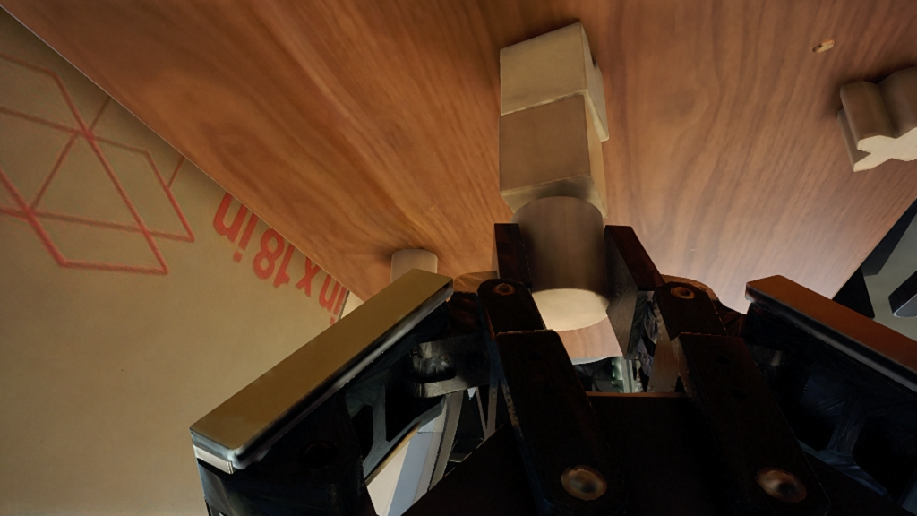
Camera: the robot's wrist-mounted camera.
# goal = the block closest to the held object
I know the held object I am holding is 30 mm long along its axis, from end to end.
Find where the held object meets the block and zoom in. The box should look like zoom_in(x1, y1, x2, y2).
zoom_in(410, 130, 690, 410)
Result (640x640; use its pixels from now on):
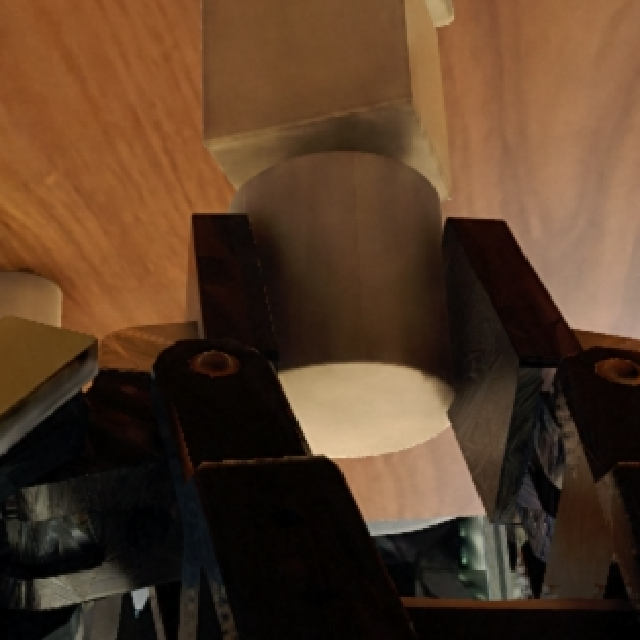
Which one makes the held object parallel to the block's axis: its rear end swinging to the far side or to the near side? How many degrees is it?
Far side, 6°
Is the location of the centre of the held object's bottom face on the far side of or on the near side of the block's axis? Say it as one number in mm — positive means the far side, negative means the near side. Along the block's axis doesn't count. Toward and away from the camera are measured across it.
-3.8
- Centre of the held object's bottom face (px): (332, 211)
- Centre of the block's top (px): (332, 174)
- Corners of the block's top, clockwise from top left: (199, 144), (412, 100), (456, 201), (265, 235)
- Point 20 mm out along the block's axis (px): (340, 304)
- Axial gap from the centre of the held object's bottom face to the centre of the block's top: 7.9 mm
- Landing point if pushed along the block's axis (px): (329, 160)
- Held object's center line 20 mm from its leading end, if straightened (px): (341, 348)
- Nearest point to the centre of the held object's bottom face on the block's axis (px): (335, 224)
